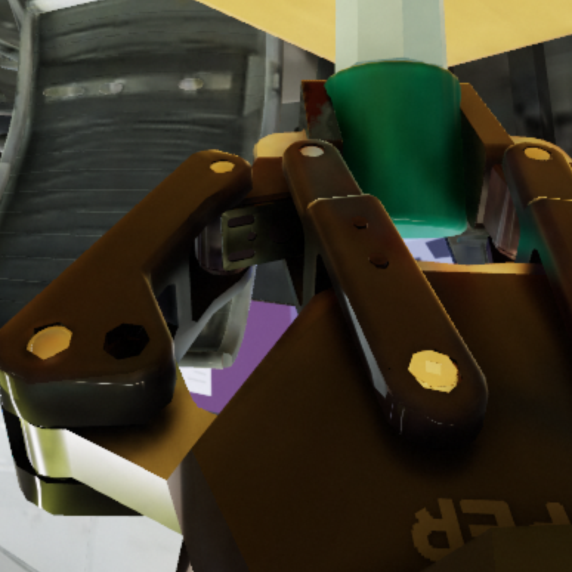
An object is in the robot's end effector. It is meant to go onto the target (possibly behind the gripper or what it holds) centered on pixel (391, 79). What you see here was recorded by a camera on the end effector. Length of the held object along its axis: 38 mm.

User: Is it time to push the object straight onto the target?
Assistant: Yes. It's lined up and straight, so slide it straight on.
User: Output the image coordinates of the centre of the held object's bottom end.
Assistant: [390, 82]
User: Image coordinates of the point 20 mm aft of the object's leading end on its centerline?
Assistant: [392, 157]
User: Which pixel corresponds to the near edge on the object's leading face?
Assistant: [389, 58]
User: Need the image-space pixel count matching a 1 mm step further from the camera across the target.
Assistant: 1.4
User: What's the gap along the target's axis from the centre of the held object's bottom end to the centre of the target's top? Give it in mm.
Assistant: 0.8 mm
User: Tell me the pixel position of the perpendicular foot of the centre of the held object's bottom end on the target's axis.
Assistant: [391, 82]
